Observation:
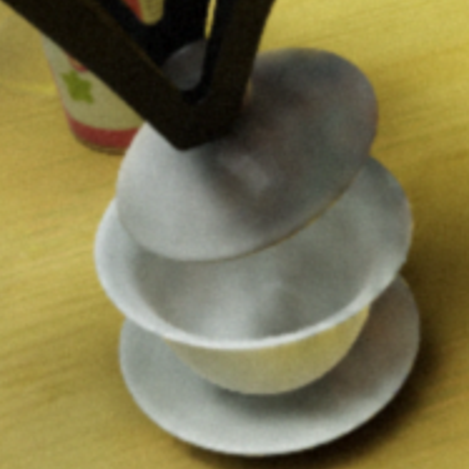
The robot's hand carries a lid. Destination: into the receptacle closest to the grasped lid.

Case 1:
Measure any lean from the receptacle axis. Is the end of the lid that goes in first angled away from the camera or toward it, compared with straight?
away

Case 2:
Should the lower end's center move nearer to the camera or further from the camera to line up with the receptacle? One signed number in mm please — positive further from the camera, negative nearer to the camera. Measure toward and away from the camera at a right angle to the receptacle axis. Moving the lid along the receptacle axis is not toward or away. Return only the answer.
-4.7
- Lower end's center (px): (243, 151)
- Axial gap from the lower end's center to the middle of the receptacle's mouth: 22.3 mm
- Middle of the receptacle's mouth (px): (251, 226)
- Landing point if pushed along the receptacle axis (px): (253, 214)

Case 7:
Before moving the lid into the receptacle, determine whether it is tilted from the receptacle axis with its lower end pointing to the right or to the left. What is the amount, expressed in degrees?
17° right
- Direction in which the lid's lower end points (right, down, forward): [0.38, 0.60, 0.70]
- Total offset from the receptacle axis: 4.8 mm
